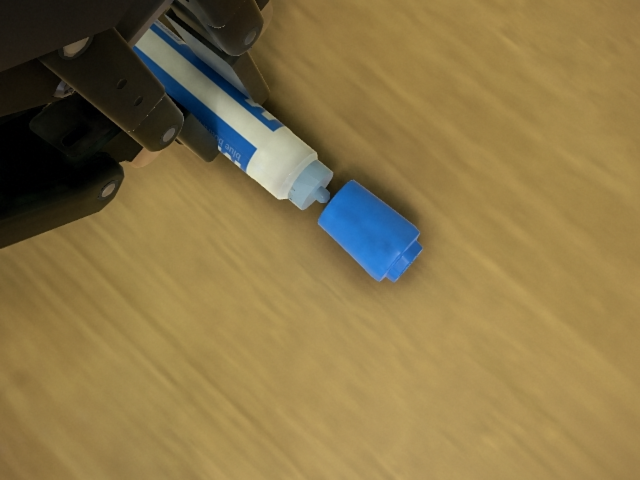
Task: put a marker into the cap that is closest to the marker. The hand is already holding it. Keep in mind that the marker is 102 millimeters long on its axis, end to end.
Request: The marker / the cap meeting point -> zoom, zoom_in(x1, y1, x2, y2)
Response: zoom_in(200, 110, 380, 290)
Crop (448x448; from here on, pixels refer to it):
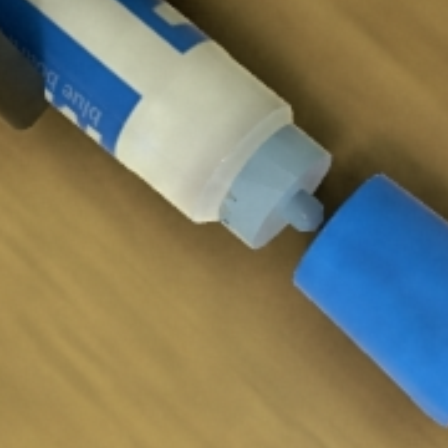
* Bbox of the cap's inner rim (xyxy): [296, 179, 377, 276]
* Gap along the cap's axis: 0.15 cm
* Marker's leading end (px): (319, 225)
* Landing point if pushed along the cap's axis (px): (330, 234)
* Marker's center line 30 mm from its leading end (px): (121, 58)
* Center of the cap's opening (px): (337, 228)
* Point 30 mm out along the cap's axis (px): (138, 62)
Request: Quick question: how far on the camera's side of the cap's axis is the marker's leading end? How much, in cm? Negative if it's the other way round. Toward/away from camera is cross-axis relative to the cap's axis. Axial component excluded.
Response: 0.12
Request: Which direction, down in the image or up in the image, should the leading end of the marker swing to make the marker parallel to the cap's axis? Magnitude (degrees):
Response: Up, 0.1°
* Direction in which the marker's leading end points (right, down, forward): [0.75, 0.64, -0.14]
